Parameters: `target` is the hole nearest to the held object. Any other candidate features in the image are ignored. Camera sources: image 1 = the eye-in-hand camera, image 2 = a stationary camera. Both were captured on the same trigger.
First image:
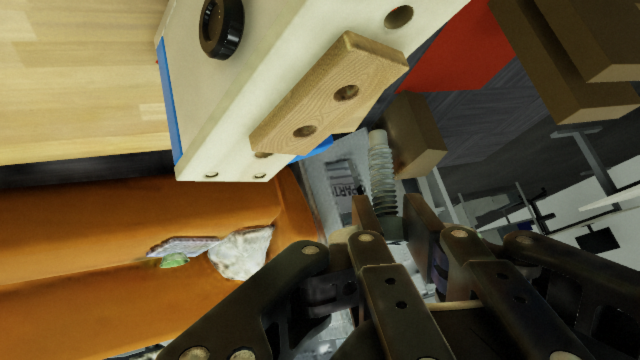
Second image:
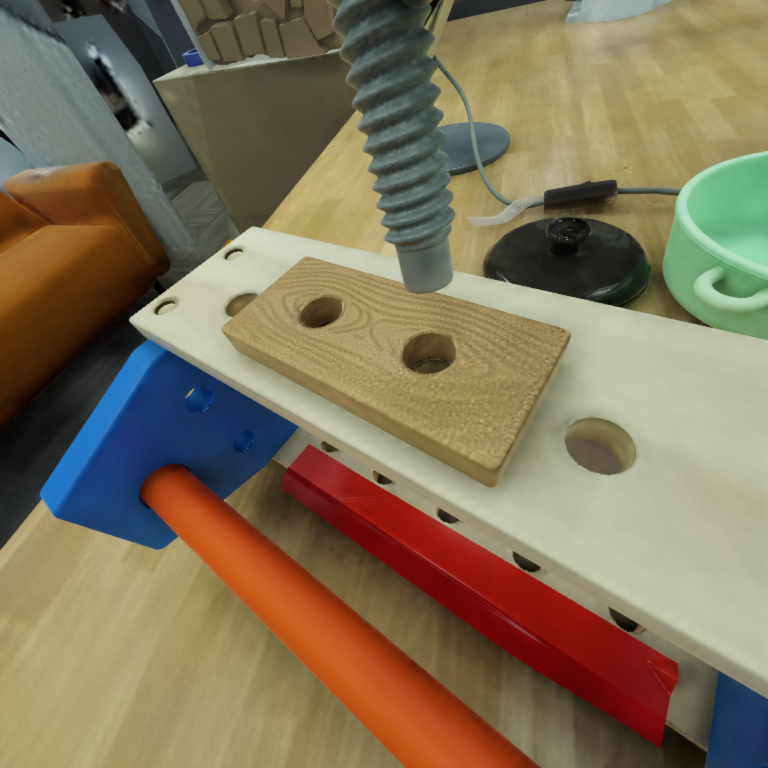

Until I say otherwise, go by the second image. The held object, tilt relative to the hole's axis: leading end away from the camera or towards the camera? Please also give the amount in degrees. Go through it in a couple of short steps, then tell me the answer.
If it were straight, the held object would be seen about 53° from end-on
It's seen about 66° from end-on
Its rear end leans 66 - 53 = 13° away from the camera, so its leading end points towards the camera
So: Towards, 13 deg
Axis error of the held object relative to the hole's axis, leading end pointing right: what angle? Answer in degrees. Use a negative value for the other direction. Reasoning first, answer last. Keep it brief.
Leading end at (429, 283)
30 mm back along its center line: (387, 49)
If it were straight, that would be at (404, 48)
The difference has a component of 18.0 px left
At about 9.11 px/mm, that's 18.0 / 9.11 = 2.0 mm
Its rear end leans asin(2.0 / 30) = 4° that way, so its leading end points right
So: 4
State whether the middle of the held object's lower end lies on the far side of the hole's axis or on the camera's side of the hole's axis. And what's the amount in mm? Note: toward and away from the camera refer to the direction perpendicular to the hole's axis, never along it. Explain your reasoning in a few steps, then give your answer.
The second image: leading end at (429, 283), hole at (428, 351)
The first image: leading end at (377, 132), hole at (346, 93)
Let g be the gap along the axis, d the offset away from the second image's camera, and s the offset to the right in the second image
s ≈ 1.6 mm
In the second image it looks 11.6 mm out along the axis: 0.67 g + 0.74 d - 0.01 s = 11.6
In the first image it looks 21.9 mm out along the axis: 0.86 g - 0.15 d - 0.49 s = 21.9
Solving: g = 25.1 mm, d = -7.1 mm
So: Camera's side, 7.1 mm
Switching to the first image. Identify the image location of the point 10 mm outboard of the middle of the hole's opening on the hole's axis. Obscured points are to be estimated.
(352, 110)
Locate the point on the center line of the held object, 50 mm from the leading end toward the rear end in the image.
(388, 238)
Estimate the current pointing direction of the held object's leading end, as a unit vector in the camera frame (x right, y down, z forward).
[-0.05, -0.95, 0.30]
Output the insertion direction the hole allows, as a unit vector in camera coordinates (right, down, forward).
[-0.27, -0.90, 0.34]
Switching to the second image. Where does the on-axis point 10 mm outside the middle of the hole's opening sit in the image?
(425, 320)
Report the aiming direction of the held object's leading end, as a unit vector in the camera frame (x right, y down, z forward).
[0.25, 0.75, 0.61]
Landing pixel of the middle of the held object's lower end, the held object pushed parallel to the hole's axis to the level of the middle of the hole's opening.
(438, 373)
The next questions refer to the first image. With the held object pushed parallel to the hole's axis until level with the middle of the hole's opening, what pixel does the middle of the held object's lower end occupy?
(361, 88)
